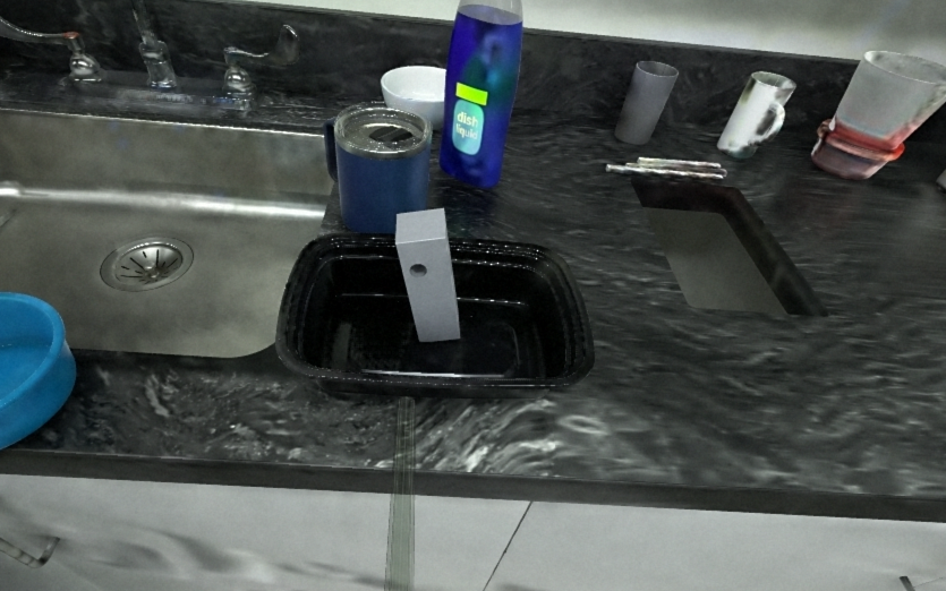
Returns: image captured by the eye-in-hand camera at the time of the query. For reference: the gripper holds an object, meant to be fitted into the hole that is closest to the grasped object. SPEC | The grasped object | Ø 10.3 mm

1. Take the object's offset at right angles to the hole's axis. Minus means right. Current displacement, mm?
6.5 mm
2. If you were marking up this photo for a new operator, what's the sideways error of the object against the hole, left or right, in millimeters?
Left, 6.5 mm
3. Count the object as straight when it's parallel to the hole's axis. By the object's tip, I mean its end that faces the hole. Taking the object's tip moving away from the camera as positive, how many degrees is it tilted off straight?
19°
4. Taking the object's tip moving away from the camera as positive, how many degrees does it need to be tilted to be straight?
-19°
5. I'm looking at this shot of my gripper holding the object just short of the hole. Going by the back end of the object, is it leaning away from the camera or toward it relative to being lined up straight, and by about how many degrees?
Toward the camera, 19°
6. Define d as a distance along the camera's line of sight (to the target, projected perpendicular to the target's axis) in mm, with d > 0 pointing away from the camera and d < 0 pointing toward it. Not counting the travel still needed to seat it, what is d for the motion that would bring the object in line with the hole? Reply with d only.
2.3
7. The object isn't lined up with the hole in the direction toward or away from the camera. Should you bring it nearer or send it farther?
Farther
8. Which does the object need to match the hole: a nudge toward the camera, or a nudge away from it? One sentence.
It needs a nudge away from the camera.
